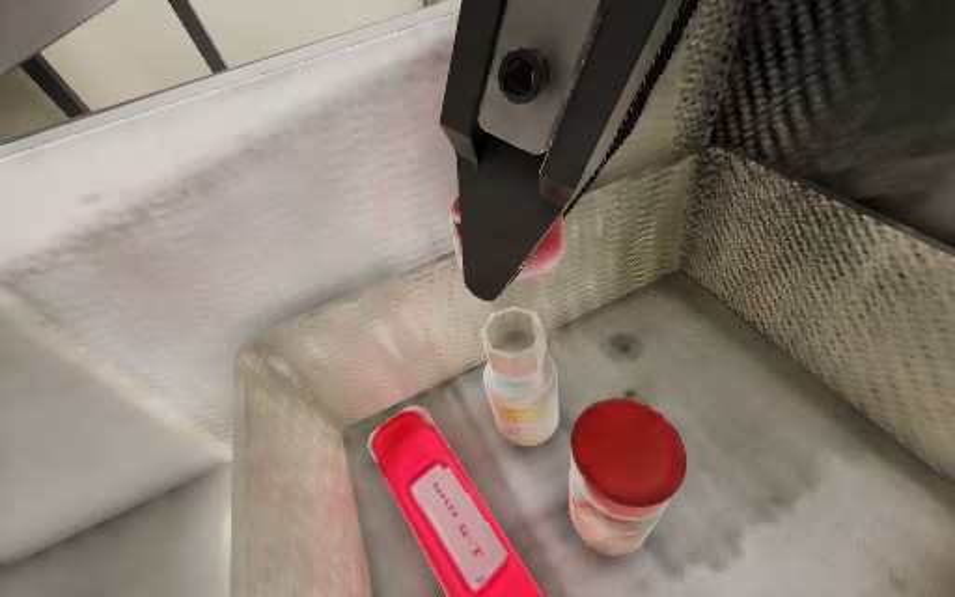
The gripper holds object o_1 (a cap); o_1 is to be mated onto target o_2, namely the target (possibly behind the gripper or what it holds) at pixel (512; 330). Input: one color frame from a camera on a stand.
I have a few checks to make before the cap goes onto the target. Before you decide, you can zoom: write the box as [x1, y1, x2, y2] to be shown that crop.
[390, 100, 630, 340]
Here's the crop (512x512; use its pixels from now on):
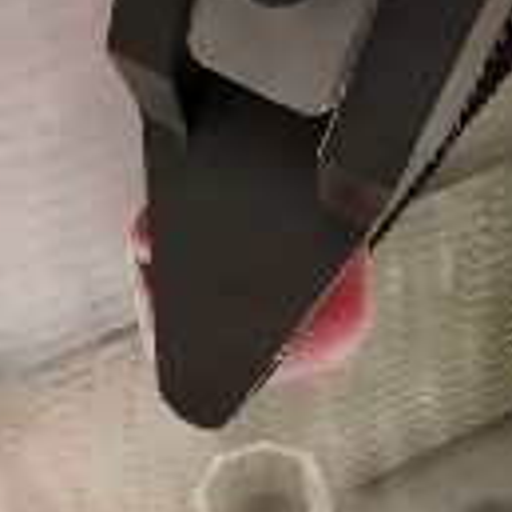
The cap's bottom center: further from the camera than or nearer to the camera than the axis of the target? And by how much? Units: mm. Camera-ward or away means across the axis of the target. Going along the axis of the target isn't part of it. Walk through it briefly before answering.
Bottom at [253, 331], target at [260, 493]
Gap along the axis ≈ 28.4 mm
Pushed straight on, it lands at [277, 496]
Its miss has a component of 5.1 px nearer to the camera
Scale that way ≈ 6.34 px/mm
Offset = 5.1 / 6.34 = 0.8 mm
Final answer: 0.8 mm nearer
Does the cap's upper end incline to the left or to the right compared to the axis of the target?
Right
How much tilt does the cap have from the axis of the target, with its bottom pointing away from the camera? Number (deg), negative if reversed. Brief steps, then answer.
If it were straight, the cap would be seen about 48° from end-on
It's seen about 63° from end-on
Its upper end leans 63 - 48 = 15° further from the camera, so its bottom points nearer to the camera
Final answer: -15
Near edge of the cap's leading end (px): [266, 388]
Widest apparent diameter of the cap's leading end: 225 px
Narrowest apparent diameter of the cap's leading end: 102 px
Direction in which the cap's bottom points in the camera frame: [0.11, 0.84, 0.54]
